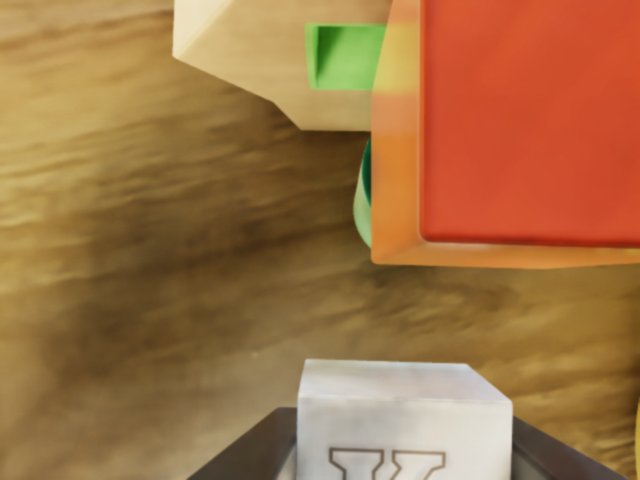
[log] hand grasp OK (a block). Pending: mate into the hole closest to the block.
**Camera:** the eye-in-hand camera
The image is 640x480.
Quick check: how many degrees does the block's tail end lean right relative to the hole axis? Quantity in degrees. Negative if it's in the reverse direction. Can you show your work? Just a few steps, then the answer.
Leading end at (394,376)
10 mm back along its center line: (392,438)
If it were straight, that would be at (393,439)
The difference has a component of 1.0 px left
At about 6.28 px/mm, that's 1.0 / 6.28 = 0.2 mm
Its tail end leans asin(0.2 / 10) = 1° that way, so its leading end points right
Answer: -1

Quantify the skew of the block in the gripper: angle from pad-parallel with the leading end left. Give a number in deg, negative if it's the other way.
0

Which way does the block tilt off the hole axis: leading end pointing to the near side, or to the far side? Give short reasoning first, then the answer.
Leading end at (394,376)
10 mm back along its center line: (392,438)
If it were straight, that would be at (393,439)
The difference has a component of 0.8 px to the far side
At about 1.39 px/mm, that's 0.8 / 1.39 = 0.6 mm
Its tail end leans asin(0.6 / 10) = 3° that way, so its leading end points to the near side
Answer: Near side

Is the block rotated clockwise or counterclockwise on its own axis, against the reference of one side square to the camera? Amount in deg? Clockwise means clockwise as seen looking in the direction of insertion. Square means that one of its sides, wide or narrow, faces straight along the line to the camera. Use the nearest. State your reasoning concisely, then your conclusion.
Across its leading end, its midline runs from (301,373) to (487,379)
Square to the camera, that would run from (302,371) to (489,381)
So it's rolled about 6° clockwise
Answer: Clockwise, 6°

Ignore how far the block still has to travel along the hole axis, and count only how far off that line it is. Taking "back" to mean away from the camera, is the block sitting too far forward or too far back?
too far forward

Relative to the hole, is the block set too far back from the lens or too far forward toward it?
Too far forward toward the lens, 8.8 mm.

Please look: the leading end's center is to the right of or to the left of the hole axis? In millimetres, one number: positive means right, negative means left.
-0.4

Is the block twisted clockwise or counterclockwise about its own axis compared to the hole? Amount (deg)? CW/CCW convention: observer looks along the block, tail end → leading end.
0°
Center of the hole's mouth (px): (399,61)
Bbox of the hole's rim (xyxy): [310, 25, 510, 89]
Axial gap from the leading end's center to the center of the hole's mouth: 55.1 mm
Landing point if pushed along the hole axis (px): (397,43)
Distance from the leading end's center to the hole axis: 8.8 mm
